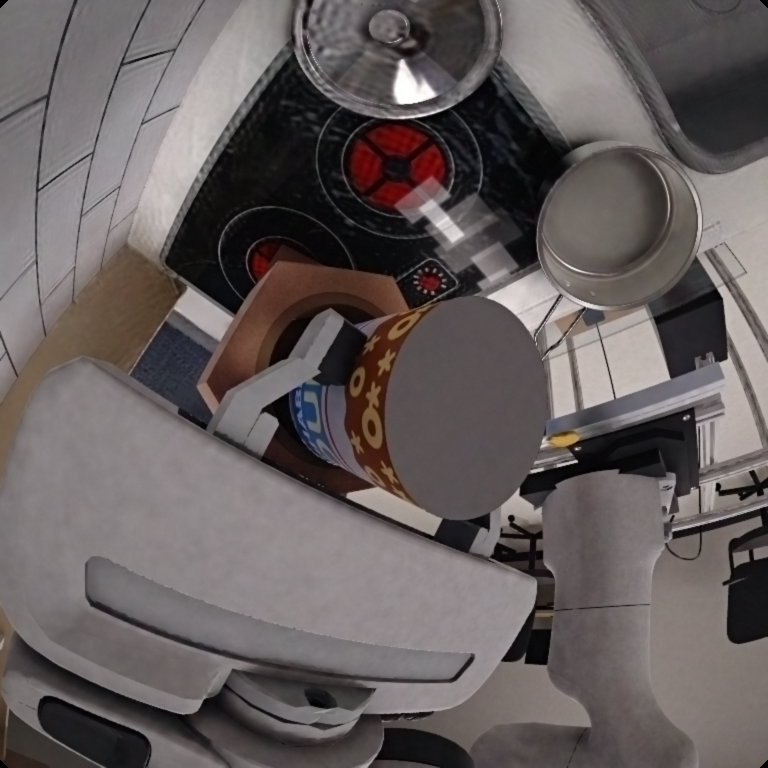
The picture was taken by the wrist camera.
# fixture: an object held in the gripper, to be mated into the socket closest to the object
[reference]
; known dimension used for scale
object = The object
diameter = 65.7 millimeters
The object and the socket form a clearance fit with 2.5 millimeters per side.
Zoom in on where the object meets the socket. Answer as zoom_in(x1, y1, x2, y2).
zoom_in(200, 160, 560, 520)
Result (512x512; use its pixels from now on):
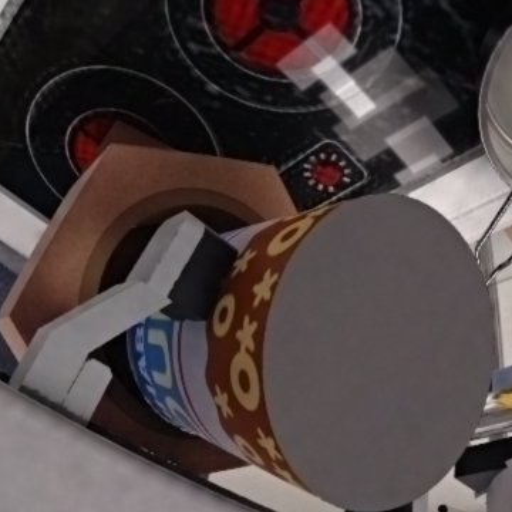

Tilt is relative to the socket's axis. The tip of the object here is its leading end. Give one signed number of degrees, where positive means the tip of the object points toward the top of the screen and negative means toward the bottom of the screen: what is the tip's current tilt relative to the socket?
3

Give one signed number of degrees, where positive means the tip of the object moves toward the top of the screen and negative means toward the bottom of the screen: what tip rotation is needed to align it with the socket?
-3

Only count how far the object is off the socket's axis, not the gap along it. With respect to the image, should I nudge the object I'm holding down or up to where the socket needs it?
up

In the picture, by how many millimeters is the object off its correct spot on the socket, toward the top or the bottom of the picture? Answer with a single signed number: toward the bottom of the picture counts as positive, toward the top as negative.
+8 mm

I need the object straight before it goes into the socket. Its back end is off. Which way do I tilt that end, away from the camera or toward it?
Away from the camera.

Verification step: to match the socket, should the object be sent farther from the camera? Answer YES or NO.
NO

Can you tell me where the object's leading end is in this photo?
x=224, y=336

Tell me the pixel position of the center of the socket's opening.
x=203, y=312

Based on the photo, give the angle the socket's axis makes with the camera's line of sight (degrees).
27

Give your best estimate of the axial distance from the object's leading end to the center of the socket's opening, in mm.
3

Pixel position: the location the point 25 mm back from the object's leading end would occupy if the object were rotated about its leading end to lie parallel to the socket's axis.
x=267, y=336

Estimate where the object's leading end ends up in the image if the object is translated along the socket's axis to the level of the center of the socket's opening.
x=220, y=336
